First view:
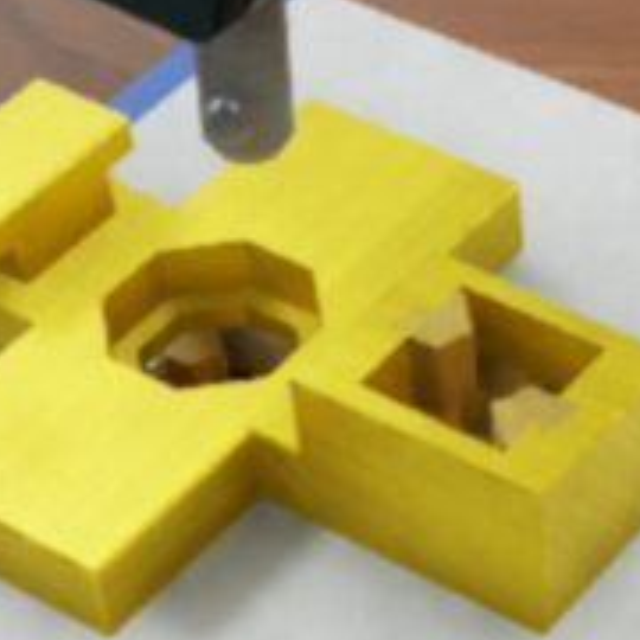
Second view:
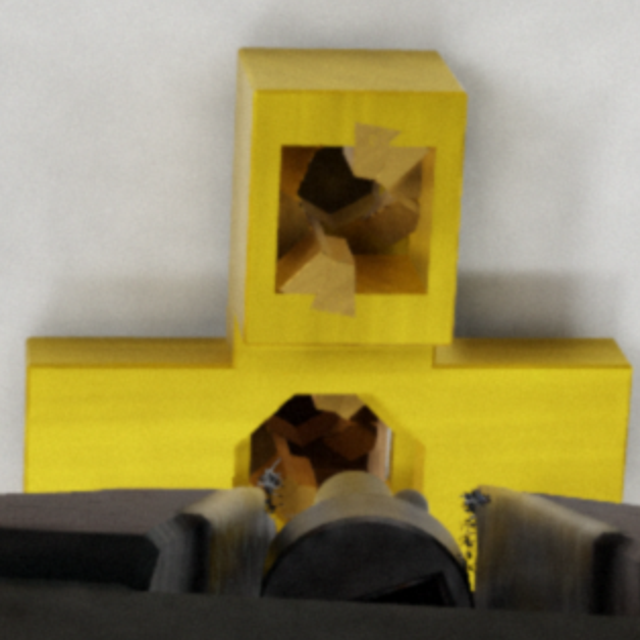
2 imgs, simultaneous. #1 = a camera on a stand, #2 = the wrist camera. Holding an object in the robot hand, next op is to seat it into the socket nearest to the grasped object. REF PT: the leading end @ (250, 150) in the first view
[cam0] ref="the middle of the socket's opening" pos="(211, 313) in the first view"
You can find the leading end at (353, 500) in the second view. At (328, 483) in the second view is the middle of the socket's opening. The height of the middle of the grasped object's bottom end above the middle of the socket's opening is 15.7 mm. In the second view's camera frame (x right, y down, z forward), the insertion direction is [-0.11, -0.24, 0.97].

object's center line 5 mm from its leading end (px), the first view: (244, 79)
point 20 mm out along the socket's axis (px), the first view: (168, 68)
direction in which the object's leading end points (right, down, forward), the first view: [-0.01, 0.67, 0.75]
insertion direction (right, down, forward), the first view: [0.03, 0.60, 0.80]
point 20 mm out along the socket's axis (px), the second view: (364, 598)
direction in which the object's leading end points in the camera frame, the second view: [-0.02, -0.25, 0.97]
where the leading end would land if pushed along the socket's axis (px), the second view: (325, 416)
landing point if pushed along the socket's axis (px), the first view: (278, 338)

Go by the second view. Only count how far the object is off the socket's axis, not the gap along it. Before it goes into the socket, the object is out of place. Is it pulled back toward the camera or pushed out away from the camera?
Pulled back

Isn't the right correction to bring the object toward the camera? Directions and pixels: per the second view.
No

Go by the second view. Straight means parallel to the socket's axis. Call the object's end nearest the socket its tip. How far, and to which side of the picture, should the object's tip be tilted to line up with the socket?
5° to the left

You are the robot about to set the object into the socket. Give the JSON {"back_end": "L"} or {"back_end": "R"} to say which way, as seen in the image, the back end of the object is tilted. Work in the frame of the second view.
{"back_end": "L"}

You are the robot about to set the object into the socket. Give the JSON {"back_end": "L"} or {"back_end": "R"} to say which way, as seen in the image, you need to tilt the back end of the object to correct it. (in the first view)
{"back_end": "L"}

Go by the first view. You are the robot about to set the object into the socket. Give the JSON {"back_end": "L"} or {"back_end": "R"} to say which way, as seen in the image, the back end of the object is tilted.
{"back_end": "R"}
